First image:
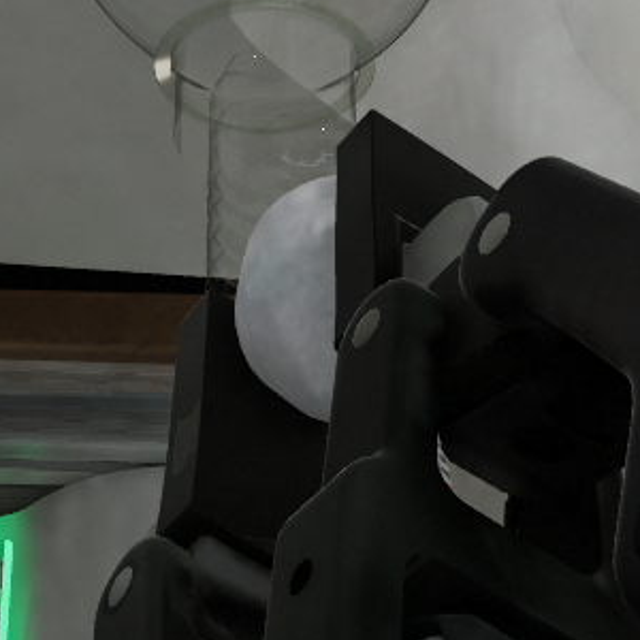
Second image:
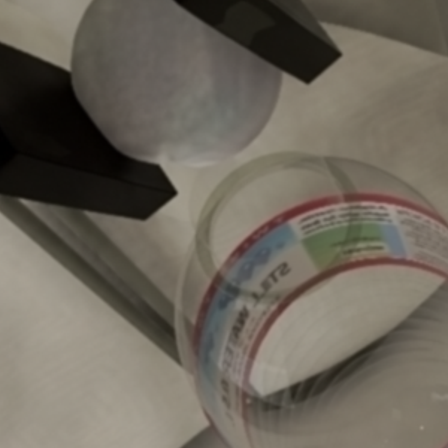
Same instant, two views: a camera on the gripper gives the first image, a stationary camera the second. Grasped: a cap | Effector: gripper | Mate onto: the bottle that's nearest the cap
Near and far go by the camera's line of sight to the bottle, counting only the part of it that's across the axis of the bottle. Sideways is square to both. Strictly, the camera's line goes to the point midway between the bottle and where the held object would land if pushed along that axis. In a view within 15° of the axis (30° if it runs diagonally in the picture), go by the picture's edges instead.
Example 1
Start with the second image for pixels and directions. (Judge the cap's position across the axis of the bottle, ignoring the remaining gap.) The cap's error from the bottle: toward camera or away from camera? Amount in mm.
Away from camera, 14.9 mm.
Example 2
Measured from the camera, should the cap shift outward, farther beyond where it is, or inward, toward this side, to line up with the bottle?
Inward
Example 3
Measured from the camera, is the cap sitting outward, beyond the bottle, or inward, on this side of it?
Outward
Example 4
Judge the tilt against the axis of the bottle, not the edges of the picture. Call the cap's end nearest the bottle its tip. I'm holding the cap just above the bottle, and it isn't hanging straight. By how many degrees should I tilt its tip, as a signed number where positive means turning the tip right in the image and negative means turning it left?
-17°
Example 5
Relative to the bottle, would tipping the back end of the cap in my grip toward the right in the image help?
Yes
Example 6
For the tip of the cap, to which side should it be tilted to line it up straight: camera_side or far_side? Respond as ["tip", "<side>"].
["tip", "camera_side"]
